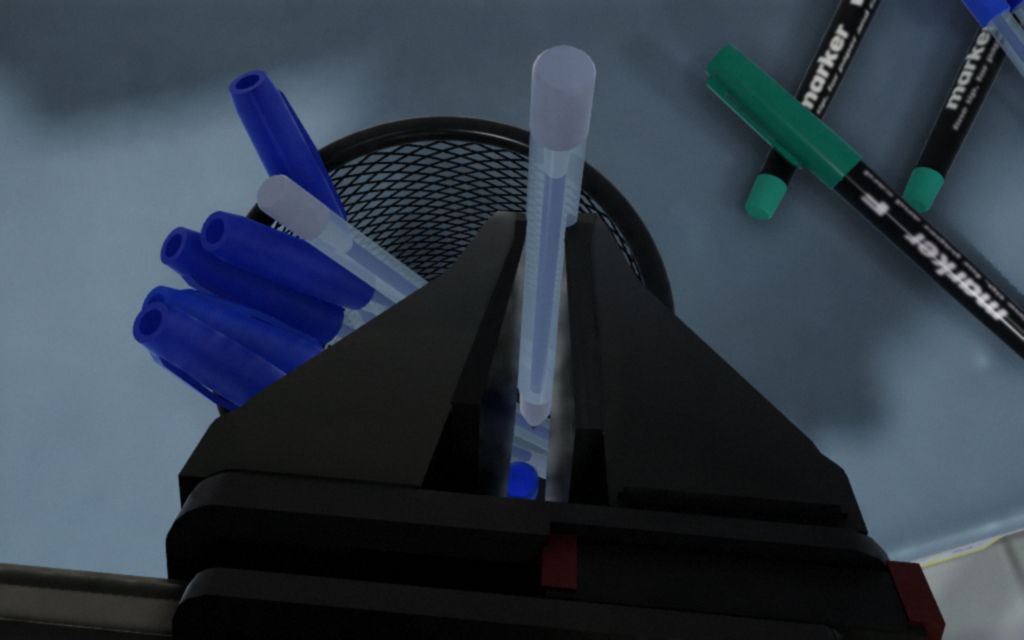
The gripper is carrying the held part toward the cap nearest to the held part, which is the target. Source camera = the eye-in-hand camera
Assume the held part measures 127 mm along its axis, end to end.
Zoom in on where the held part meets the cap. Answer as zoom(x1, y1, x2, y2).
zoom(440, 350, 610, 520)
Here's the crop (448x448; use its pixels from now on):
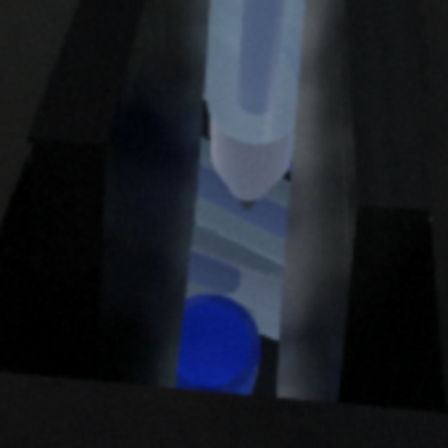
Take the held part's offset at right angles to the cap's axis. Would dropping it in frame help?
Yes
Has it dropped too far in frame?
No
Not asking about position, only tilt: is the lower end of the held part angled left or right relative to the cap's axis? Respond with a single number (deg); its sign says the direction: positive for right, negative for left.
1
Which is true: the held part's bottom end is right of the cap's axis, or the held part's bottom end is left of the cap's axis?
Right
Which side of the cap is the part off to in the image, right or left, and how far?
Right, 2.4 mm
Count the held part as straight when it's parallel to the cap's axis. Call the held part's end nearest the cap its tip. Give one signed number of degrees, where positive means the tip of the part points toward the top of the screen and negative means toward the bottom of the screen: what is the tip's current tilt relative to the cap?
-5
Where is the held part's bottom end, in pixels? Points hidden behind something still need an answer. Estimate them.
(246, 207)
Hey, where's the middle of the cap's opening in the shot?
(208, 344)
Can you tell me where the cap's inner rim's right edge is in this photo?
(251, 345)
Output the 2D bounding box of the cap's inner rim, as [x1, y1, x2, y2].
[166, 302, 250, 386]
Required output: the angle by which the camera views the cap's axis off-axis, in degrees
12
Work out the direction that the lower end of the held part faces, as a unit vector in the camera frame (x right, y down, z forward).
[-0.01, 0.42, 0.91]
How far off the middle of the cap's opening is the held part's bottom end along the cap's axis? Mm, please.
Can't tell exactly when looking along the axis: roughly 2 to 30 mm. A side view would settle it.
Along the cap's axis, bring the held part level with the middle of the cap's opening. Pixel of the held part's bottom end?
(235, 265)
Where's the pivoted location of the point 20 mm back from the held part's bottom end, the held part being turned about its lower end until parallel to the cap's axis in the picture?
(259, 143)
